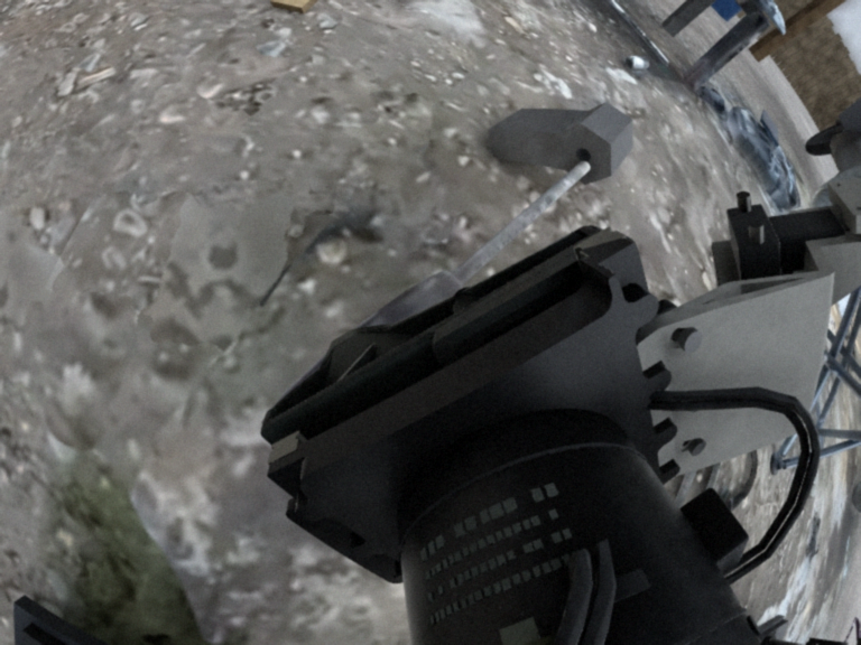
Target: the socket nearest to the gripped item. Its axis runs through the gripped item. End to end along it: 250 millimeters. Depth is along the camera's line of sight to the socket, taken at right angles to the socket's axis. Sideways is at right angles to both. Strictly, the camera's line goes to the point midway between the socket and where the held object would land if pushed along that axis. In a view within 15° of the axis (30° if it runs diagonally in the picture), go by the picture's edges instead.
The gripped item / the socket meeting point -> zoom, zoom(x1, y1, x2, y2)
zoom(530, 100, 650, 220)
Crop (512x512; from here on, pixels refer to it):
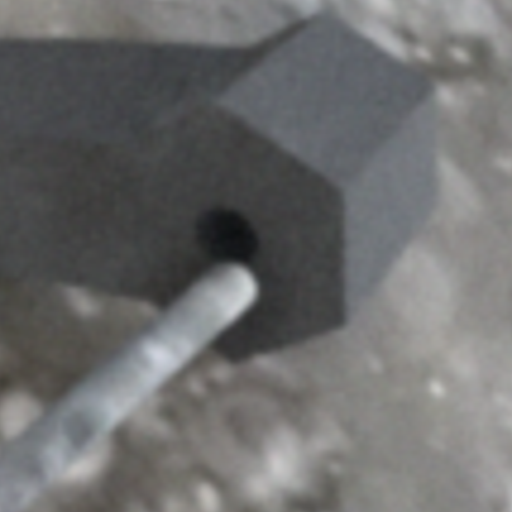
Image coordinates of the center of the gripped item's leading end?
[234, 284]
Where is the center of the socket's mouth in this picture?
[225, 237]
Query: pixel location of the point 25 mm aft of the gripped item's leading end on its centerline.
[158, 348]
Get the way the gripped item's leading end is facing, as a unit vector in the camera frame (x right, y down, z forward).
[0.70, -0.64, 0.32]
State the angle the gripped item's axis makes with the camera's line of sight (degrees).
39.2 deg
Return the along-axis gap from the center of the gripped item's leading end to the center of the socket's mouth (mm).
4.3 mm
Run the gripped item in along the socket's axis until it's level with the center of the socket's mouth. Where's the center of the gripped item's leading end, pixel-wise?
[243, 274]
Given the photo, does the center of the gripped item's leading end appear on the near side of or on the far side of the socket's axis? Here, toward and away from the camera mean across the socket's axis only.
far side
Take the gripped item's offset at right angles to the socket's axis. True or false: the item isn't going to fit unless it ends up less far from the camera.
True
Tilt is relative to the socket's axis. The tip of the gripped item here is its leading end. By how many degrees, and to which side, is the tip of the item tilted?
4.2° to the right
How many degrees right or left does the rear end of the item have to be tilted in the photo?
4.2° right.
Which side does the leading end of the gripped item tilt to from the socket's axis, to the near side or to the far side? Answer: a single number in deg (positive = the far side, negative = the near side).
-6.1
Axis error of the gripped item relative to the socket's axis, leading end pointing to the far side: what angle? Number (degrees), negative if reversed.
-6.1
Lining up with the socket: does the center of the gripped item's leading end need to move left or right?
left
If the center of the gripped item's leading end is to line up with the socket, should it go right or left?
left
